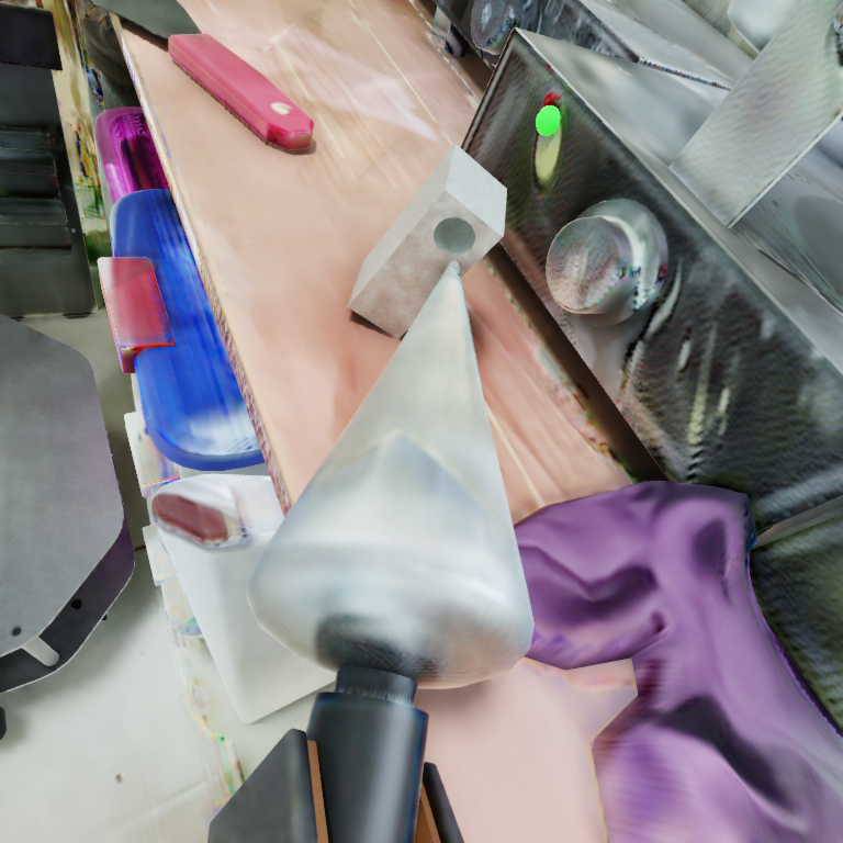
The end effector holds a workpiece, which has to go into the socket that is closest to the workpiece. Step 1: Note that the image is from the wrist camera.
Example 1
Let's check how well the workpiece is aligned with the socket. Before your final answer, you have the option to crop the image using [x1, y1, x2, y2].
[360, 190, 520, 350]
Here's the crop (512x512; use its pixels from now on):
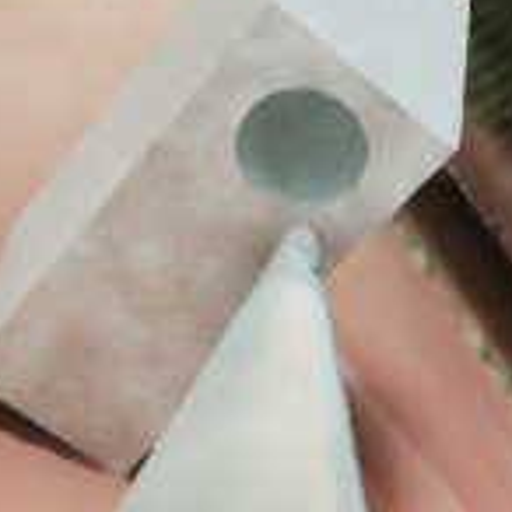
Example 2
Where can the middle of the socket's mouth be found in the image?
(301, 150)
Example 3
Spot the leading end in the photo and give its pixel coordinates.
(302, 232)
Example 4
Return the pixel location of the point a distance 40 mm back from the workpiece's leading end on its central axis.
(262, 443)
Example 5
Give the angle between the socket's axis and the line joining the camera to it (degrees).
32 deg
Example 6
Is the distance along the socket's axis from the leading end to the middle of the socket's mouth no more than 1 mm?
yes
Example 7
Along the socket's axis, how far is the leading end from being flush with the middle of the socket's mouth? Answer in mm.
0.5 mm
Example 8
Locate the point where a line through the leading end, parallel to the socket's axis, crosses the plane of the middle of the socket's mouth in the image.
(302, 230)
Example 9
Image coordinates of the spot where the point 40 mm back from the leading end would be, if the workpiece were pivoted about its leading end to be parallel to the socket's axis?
(266, 442)
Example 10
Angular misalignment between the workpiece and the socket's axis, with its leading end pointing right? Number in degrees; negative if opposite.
1
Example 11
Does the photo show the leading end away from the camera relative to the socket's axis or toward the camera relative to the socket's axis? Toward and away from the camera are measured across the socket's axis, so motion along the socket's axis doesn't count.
away
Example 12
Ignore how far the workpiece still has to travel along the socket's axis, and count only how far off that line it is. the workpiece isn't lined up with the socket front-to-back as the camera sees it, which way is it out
back, away from the camera
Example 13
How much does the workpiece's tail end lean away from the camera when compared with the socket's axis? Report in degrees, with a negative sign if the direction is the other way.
0
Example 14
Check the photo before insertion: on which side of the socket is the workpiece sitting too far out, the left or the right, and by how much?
The right, 1.8 mm
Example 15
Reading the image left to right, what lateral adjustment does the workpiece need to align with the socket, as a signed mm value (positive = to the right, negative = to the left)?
-1.8 mm
